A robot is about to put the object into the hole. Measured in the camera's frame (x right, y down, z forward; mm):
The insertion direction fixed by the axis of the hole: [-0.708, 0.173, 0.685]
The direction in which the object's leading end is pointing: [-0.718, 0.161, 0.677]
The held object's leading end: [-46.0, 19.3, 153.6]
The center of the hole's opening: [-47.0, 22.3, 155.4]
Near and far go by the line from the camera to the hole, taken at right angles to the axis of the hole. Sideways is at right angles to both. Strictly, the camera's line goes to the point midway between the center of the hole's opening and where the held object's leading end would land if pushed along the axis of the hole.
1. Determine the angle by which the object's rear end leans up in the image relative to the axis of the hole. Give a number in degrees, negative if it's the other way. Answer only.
-1

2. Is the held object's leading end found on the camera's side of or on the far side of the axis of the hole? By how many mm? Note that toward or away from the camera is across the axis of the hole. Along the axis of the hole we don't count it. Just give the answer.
0 mm

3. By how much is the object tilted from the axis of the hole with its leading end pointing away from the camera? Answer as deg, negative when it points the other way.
-1

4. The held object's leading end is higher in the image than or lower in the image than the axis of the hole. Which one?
Higher
